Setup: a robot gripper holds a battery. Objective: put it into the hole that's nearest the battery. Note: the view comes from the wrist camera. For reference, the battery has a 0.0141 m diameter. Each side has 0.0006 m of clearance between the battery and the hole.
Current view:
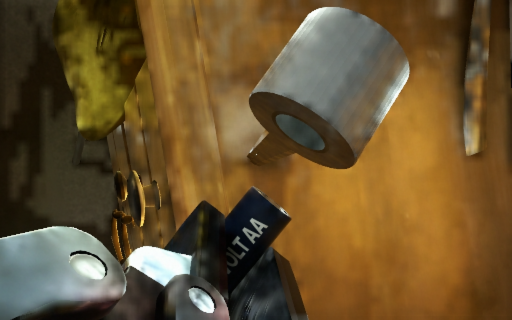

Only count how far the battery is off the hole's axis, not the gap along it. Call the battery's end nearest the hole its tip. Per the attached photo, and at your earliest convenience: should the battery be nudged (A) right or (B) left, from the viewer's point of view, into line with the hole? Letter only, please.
B
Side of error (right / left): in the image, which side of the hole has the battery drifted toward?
Right
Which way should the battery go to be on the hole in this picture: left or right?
left
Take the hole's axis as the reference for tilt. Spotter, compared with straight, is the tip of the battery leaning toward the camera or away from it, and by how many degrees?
Toward the camera, 15.0°
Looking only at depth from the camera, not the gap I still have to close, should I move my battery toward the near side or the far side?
Toward the near side.
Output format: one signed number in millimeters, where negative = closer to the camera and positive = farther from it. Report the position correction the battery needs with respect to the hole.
-5
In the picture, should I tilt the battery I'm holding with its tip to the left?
Yes
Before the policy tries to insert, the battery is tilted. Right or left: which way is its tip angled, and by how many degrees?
Right, 5.6 degrees
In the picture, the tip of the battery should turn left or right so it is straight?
left
